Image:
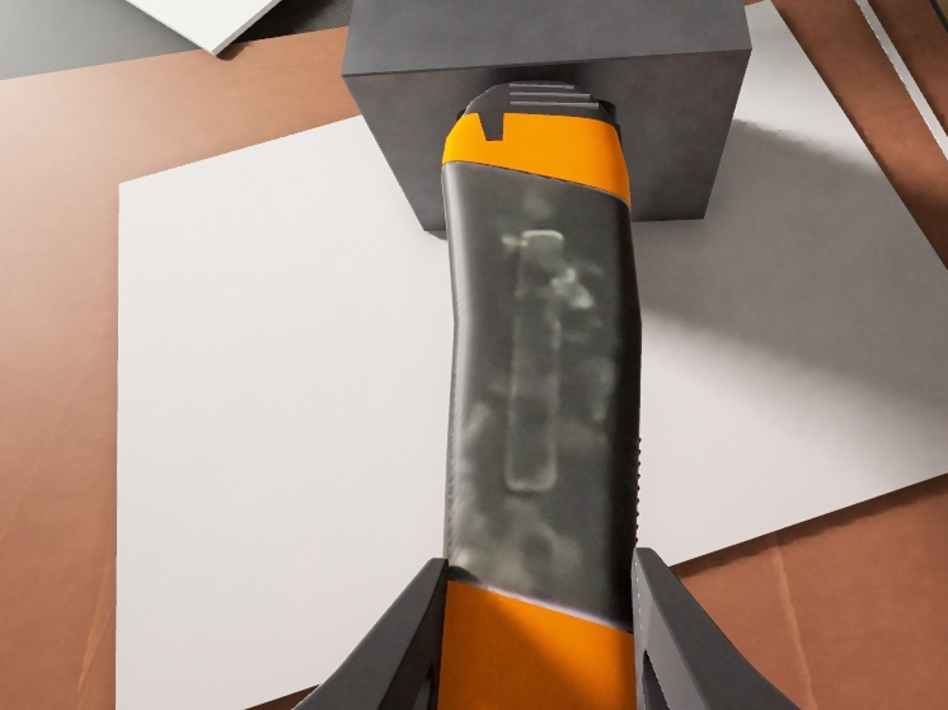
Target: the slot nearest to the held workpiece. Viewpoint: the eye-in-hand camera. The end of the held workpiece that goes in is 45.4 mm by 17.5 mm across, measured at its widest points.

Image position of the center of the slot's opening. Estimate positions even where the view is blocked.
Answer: [537, 122]
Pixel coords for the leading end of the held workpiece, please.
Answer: [537, 97]
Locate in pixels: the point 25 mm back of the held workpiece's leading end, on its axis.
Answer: [536, 169]
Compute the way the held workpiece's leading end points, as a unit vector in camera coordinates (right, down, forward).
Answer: [0.00, -0.86, 0.50]
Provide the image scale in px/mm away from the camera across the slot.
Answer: 2.3
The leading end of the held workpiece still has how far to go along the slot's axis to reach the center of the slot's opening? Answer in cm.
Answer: 0.20 cm
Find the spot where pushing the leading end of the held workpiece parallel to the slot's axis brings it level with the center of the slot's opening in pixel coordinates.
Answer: [537, 91]
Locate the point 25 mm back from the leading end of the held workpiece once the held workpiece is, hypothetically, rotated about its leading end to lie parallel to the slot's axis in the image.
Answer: [536, 174]
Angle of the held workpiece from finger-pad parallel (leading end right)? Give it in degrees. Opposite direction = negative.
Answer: -1
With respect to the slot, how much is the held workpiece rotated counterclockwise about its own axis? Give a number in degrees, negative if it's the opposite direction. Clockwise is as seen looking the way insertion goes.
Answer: -4
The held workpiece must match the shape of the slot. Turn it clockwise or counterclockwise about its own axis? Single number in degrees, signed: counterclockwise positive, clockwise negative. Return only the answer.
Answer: +4
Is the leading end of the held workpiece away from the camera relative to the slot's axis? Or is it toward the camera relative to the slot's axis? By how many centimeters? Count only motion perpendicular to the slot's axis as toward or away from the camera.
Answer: toward, 1.29 cm
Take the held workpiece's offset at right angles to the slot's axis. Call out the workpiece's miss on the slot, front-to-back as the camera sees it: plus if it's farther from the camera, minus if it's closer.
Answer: -12.9 mm
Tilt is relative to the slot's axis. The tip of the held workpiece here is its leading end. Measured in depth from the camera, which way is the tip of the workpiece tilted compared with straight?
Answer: Away from the camera
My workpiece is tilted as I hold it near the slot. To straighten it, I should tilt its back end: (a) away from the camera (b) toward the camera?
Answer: a
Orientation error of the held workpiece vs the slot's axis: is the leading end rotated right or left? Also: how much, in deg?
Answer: 0 degrees
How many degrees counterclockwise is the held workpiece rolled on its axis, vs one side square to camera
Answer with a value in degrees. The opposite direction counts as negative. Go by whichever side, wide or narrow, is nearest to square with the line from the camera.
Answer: +2
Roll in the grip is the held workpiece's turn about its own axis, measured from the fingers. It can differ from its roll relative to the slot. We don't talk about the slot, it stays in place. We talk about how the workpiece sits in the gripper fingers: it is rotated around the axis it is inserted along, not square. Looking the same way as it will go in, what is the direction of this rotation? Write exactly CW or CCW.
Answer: CCW
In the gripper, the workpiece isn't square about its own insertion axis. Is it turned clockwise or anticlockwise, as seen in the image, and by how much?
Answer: anticlockwise, 2°
